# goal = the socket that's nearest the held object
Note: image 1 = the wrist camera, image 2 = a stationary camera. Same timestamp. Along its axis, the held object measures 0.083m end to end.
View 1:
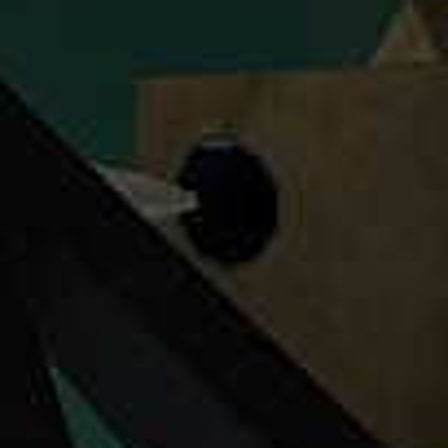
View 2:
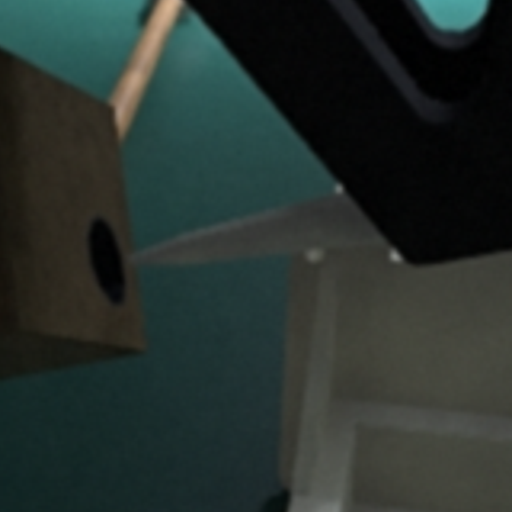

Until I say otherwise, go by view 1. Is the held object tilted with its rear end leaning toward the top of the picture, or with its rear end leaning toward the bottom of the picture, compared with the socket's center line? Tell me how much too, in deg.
Up, 0.8°
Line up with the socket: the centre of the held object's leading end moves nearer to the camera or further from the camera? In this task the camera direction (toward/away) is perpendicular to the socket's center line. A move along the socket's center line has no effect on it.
Nearer
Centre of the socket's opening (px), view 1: (225, 200)
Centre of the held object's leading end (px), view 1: (192, 200)
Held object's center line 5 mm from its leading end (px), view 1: (152, 198)
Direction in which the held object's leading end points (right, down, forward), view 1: [0.50, 0.19, 0.84]
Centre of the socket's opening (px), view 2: (107, 262)
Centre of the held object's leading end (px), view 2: (129, 260)
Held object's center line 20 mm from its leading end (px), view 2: (311, 224)
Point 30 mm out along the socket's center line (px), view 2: (384, 200)
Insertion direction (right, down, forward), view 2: [-0.86, 0.15, 0.49]
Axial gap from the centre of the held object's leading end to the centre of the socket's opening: 1.9 mm
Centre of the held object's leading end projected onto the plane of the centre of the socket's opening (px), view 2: (113, 264)
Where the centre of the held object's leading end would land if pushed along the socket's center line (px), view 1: (207, 201)
